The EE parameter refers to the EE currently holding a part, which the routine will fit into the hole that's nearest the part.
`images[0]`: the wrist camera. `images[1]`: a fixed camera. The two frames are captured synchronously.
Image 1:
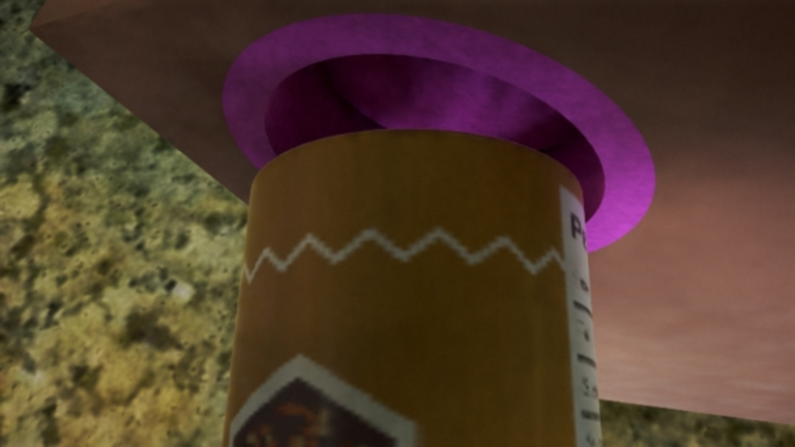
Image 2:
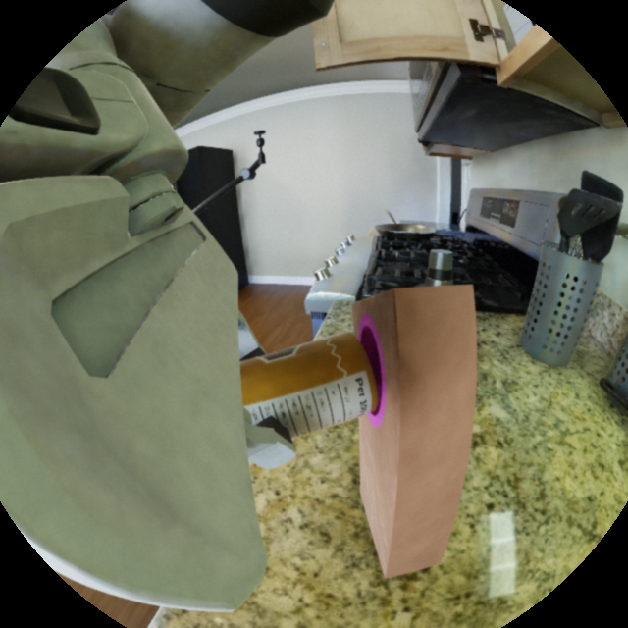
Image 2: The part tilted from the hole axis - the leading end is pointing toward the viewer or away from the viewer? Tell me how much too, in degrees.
6° away

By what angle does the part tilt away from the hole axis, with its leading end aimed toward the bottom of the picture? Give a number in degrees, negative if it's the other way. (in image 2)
-12

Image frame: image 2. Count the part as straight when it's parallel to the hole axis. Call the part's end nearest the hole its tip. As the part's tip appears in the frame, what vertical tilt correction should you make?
Tip tilted down

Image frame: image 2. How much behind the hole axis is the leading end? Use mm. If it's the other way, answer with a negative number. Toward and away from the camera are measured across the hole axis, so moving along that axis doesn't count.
0.5
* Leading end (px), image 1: [415, 204]
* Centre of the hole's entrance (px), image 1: [427, 171]
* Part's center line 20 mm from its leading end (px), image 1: [413, 337]
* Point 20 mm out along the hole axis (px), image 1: [395, 292]
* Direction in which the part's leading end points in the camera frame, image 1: [0.03, -0.94, 0.34]
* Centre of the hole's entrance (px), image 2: [369, 370]
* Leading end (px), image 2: [359, 371]
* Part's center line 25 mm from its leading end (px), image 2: [317, 385]
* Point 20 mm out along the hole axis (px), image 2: [334, 374]
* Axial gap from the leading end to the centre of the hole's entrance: 5.7 mm
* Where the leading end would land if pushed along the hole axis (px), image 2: [369, 370]
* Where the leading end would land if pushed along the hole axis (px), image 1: [424, 171]

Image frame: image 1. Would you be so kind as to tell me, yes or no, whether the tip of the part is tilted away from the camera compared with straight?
No

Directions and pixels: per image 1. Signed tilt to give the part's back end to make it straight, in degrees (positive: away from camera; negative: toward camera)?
-4°
